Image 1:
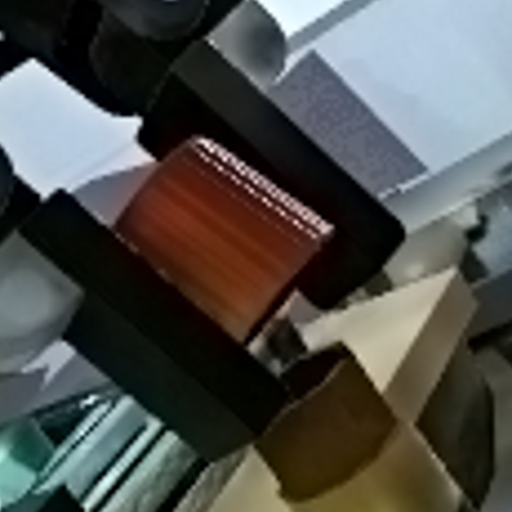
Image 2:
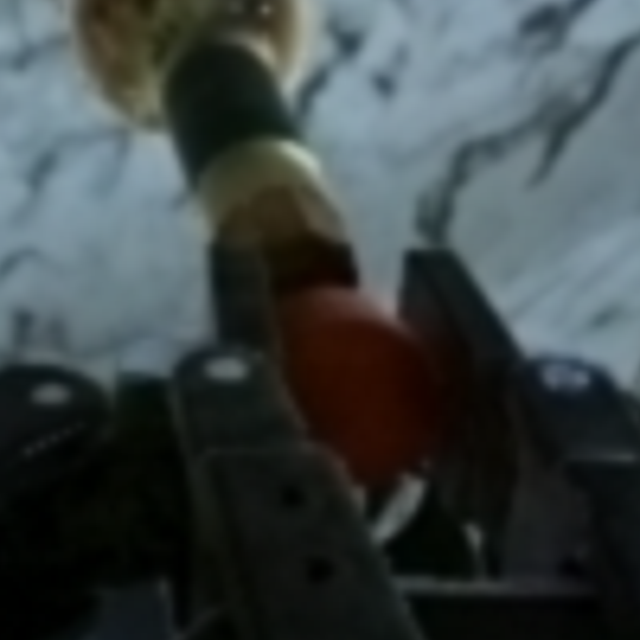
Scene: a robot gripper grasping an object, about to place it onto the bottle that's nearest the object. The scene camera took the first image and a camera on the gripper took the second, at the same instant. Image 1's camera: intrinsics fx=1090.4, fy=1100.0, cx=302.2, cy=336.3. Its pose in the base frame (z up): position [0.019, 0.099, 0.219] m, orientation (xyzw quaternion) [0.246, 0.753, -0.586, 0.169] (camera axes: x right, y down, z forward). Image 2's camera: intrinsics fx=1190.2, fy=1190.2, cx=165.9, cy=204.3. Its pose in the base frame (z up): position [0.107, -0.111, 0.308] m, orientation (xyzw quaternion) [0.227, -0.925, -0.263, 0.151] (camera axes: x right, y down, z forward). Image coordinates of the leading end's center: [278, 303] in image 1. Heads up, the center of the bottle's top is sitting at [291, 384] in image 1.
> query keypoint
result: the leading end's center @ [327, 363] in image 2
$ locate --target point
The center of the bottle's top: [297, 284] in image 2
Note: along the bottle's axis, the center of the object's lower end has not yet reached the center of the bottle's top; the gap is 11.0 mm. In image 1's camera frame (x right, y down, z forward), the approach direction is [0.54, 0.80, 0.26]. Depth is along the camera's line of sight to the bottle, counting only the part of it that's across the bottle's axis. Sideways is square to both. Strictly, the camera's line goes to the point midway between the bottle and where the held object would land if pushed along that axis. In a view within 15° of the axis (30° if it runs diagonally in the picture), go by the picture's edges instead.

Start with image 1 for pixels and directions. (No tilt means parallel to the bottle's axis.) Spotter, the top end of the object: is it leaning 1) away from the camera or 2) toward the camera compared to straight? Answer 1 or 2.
1
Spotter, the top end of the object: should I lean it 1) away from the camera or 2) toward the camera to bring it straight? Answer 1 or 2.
2
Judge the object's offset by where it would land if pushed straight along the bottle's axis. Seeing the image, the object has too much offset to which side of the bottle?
The right
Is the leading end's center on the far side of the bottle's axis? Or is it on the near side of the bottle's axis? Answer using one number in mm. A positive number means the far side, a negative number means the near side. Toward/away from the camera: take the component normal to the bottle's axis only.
-4
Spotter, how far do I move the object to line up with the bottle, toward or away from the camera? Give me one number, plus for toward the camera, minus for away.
-4 mm
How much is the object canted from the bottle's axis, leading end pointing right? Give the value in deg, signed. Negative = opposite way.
17
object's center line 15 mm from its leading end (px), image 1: [187, 228]
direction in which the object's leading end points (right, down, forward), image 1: [0.78, 0.63, -0.03]
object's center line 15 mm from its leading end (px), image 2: [348, 402]
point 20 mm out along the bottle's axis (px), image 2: [336, 377]
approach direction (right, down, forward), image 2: [-0.16, -0.56, 0.82]
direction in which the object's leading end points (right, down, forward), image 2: [-0.05, -0.20, 0.98]
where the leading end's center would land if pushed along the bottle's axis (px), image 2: [306, 314]
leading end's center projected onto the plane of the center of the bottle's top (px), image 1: [324, 371]
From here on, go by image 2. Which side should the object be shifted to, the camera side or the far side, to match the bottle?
The camera side, 6 mm.
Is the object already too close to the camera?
No
